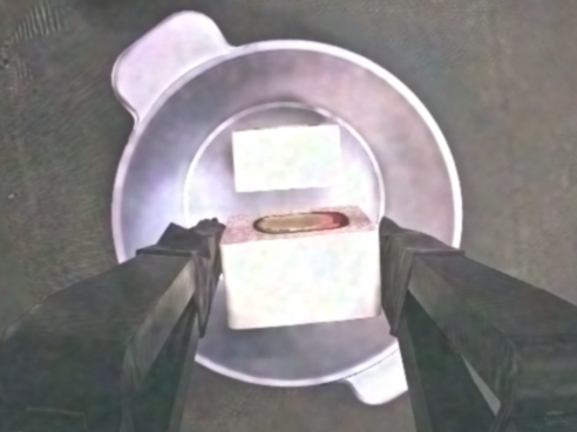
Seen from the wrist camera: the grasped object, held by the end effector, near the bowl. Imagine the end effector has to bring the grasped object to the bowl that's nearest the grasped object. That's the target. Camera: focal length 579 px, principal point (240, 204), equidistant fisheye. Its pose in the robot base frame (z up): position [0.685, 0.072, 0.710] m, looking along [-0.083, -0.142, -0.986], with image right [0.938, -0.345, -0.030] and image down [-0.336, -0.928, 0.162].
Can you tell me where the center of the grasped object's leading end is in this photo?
(296, 245)
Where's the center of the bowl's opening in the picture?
(291, 223)
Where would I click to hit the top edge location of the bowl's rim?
(292, 48)
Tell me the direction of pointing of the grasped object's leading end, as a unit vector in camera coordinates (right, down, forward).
[0.03, -0.16, 0.99]
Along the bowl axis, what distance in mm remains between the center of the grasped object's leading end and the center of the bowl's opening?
Hard to tell from nearly end-on: probably 17 to 37 mm. A side view would help.
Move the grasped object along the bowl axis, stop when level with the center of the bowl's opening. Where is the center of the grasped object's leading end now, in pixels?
(292, 230)
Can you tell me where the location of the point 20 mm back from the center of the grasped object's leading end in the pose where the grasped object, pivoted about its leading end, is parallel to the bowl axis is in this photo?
(301, 263)
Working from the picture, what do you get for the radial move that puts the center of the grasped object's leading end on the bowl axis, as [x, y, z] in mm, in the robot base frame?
[0.5, 2.1, 0.0]
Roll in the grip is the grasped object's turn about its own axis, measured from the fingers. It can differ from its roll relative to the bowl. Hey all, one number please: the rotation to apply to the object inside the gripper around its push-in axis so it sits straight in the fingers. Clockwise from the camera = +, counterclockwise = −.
6°
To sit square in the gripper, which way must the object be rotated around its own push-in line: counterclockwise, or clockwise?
It must be rotated clockwise, by 6 degrees.
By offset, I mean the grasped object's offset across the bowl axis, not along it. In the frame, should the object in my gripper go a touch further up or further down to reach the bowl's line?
up
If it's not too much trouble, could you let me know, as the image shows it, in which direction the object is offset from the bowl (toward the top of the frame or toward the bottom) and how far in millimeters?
Toward the bottom of the frame, 2.2 mm
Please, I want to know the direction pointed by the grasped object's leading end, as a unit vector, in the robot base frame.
[0.00, 0.00, -1.00]
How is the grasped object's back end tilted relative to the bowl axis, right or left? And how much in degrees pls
0°
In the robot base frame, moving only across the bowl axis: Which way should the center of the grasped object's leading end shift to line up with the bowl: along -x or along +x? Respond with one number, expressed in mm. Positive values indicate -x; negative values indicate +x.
-0.5
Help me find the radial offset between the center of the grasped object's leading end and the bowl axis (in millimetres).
2.2
